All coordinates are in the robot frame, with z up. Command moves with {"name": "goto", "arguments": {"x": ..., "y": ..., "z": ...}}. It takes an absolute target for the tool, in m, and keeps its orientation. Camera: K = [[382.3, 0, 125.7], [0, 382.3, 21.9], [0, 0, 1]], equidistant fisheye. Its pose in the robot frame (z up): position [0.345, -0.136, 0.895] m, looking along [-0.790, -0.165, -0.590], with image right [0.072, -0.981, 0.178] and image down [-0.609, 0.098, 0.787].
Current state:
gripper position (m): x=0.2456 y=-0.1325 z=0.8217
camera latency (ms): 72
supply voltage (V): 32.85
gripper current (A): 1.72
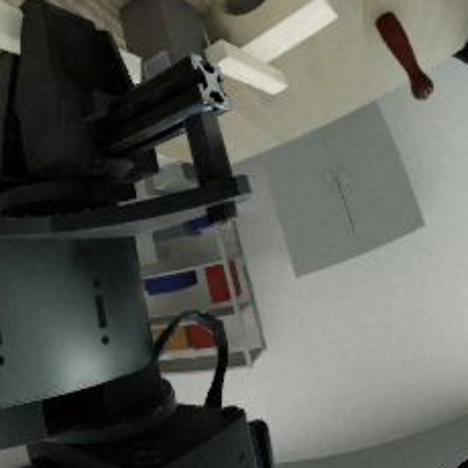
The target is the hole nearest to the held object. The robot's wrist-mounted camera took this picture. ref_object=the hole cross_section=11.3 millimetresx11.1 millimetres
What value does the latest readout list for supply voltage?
32.85 V
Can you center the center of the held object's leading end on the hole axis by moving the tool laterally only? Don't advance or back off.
{"name": "goto", "arguments": {"x": 0.2459, "y": -0.1328, "z": 0.8168}}
